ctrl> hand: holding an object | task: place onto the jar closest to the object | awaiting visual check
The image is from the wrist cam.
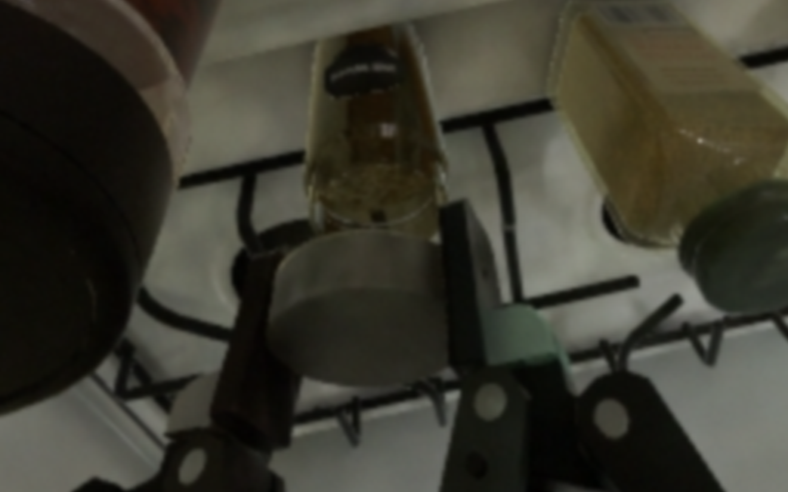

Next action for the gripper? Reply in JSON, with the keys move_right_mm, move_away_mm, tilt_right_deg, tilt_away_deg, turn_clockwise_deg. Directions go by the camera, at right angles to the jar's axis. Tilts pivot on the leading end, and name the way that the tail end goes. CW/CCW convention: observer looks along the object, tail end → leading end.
{"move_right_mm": 3.1, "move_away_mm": 3.0, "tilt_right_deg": 5, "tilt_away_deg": -5, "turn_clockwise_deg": 0}
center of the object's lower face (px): (371, 285)
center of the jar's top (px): (379, 212)
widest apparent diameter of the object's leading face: 192 px
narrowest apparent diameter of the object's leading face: 106 px
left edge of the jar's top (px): (308, 219)
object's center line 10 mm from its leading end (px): (370, 327)
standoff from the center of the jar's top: 2.48 cm
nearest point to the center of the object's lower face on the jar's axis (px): (385, 292)
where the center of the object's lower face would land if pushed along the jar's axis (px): (368, 206)
